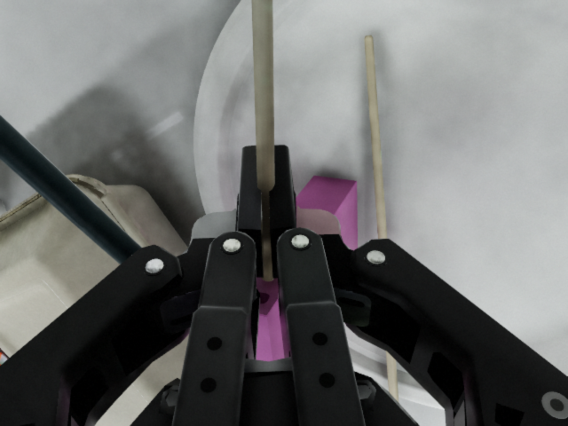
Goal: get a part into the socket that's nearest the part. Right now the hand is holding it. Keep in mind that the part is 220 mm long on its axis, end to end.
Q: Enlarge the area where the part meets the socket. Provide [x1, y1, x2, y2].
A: [190, 220, 300, 330]
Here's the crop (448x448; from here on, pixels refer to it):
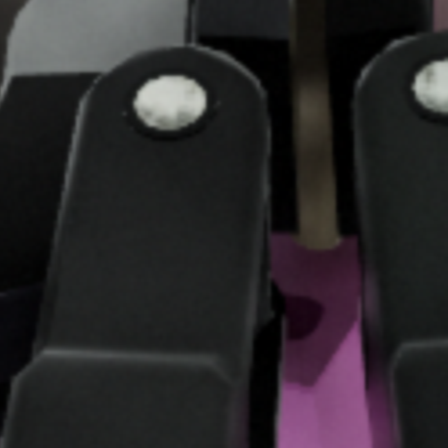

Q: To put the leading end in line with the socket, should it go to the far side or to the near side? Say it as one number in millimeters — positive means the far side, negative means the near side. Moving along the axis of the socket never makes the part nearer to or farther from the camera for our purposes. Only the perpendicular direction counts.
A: -9.1

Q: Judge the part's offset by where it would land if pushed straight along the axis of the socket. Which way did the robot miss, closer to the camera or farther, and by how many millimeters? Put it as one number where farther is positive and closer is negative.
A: +9.1 mm

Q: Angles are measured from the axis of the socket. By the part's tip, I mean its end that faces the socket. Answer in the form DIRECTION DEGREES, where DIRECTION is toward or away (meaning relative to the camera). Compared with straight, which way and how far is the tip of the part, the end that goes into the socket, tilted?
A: away 13

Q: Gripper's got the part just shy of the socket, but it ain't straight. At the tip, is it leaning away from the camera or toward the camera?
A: Away

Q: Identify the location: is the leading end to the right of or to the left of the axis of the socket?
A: right

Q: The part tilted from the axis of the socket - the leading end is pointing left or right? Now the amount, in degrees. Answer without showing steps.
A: 4° left

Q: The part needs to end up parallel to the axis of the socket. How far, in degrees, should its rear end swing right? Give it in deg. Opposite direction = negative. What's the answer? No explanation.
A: -4
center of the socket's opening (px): (288, 317)
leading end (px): (317, 230)
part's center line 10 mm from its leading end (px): (316, 151)
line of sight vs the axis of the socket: 50°
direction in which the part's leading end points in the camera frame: [-0.01, 0.72, 0.69]
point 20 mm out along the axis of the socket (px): (260, 114)
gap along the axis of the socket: 1.2 mm
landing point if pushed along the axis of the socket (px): (319, 241)
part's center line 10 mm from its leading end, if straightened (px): (305, 134)
